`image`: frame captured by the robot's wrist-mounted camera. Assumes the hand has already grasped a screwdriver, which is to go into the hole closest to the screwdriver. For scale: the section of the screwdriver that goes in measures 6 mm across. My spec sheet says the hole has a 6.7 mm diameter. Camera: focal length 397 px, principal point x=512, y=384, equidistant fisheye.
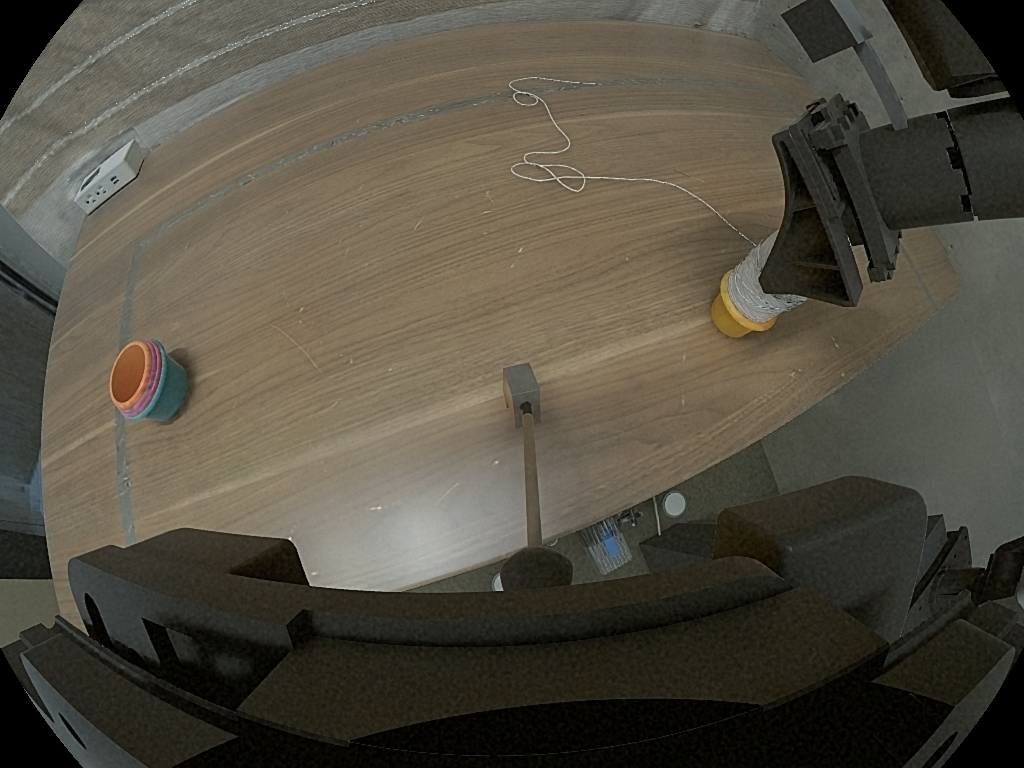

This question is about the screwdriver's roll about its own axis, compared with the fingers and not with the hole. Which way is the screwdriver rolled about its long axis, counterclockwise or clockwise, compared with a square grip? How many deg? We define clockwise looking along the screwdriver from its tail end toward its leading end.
Unclear from this view: probably between 22° clockwise and 15° counterclockwise. I'd look again from closer, or from another side.

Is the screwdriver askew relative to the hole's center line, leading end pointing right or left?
right

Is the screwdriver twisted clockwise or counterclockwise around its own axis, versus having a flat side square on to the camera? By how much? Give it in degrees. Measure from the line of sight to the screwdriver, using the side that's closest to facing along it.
Can't tell exactly from this view: probably between 22° clockwise and 15° counterclockwise. A closer look or another angle would help.

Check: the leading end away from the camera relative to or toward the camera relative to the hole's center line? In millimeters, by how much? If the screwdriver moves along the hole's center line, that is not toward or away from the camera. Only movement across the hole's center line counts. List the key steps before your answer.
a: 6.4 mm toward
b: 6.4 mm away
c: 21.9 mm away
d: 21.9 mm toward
Leading end at x=526, y=402, hole at x=525, y=406
Gap along the axis ≈ 2.6 mm
Pushed straight in, it lands at x=525, y=398
Its miss has a component of 6.9 px toward the camera
Scale that way ≈ 1.08 px/mm
Offset = 6.9 / 1.08 = 6.4 mm
=> a

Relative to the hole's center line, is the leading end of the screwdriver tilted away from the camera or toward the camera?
away

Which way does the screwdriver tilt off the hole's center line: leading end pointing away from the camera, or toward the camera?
away
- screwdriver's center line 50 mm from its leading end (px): x=530, y=464
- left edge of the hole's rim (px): x=520, y=408
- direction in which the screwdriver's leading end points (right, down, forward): [0.00, -0.57, 0.82]
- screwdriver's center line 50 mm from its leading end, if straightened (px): x=552, y=472
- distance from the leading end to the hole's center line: 6.5 mm
